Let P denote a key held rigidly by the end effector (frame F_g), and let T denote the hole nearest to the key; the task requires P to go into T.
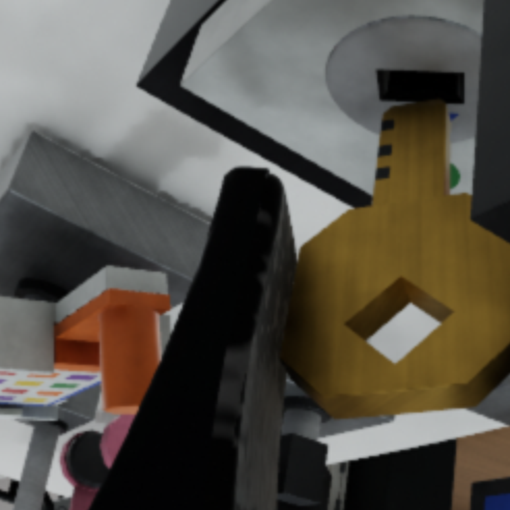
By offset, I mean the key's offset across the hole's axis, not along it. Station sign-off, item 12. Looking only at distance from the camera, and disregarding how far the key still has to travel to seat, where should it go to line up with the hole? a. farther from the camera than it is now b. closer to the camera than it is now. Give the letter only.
b
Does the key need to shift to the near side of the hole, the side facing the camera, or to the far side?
near
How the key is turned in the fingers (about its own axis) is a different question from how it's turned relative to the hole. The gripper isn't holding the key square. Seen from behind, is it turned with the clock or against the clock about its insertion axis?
It's turned against the clock.
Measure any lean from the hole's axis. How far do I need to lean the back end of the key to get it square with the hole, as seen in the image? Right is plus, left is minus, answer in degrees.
-2°
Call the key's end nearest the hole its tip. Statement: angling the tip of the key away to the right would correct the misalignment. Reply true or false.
true
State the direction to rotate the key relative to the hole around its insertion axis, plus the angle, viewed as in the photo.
clockwise, 11°
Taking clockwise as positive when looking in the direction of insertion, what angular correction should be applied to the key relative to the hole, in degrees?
11°
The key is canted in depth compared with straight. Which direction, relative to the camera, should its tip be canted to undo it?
Toward the camera
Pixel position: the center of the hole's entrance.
(421, 86)
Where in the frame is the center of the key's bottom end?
(417, 106)
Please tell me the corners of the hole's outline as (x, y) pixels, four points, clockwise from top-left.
(380, 72), (460, 75), (460, 101), (383, 97)
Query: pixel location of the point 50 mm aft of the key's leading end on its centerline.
(400, 373)
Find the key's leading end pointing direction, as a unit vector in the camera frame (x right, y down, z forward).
[0.03, -0.64, 0.76]
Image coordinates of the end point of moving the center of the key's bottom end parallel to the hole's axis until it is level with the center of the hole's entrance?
(418, 98)
